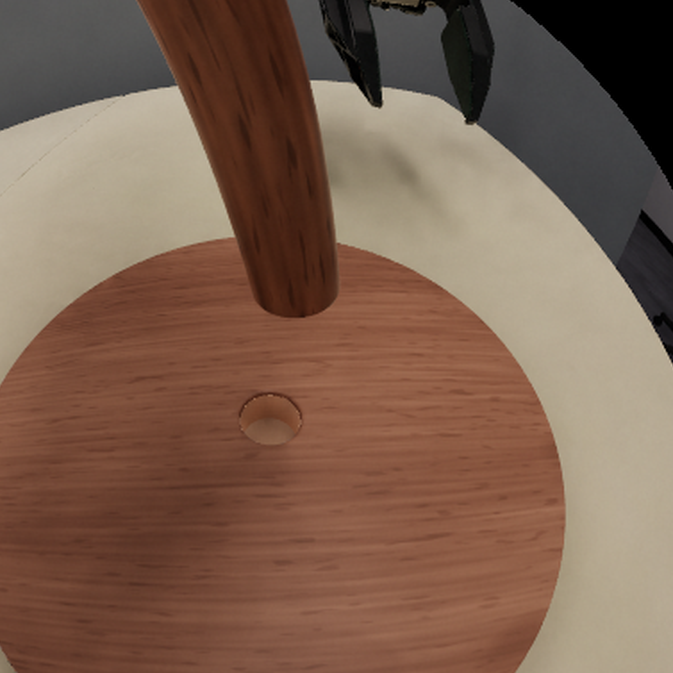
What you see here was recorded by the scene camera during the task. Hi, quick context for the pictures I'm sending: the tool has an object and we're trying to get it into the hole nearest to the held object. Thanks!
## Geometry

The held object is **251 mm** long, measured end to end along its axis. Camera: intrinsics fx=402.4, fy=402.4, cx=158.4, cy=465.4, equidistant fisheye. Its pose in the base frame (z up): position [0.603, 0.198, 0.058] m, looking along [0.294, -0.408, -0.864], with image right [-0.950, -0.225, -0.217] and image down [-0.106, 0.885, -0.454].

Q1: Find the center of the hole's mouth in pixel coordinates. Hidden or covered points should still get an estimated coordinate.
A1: [270, 416]
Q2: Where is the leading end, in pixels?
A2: [296, 289]
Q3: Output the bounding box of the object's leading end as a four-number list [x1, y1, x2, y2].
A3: [253, 262, 340, 320]
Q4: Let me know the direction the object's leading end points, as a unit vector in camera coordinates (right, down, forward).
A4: [0.37, 0.40, 0.84]
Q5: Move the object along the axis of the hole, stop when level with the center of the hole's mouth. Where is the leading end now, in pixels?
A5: [287, 428]
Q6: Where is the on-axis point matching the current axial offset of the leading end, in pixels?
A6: [269, 277]
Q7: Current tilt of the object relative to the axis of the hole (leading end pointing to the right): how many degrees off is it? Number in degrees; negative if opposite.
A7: 8
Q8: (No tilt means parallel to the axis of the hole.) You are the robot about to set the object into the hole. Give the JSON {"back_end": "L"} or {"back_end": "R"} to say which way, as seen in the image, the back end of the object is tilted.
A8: {"back_end": "L"}
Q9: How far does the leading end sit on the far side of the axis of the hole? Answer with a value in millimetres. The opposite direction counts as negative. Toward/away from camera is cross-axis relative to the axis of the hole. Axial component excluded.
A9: -2.5
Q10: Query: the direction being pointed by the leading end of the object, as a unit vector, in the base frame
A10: [-0.15, -0.07, -0.99]
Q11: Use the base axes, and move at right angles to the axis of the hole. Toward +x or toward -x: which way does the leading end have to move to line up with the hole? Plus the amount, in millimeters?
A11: +x, 3.7 mm
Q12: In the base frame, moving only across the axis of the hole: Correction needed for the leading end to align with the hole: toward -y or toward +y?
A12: -y
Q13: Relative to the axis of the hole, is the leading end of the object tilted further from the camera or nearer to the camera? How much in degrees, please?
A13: further, 4 deg
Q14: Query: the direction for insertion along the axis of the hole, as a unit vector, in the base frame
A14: [0.00, 0.00, -1.00]
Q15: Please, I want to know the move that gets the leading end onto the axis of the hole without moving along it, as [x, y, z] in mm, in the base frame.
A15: [3.7, -2.4, 0.0]
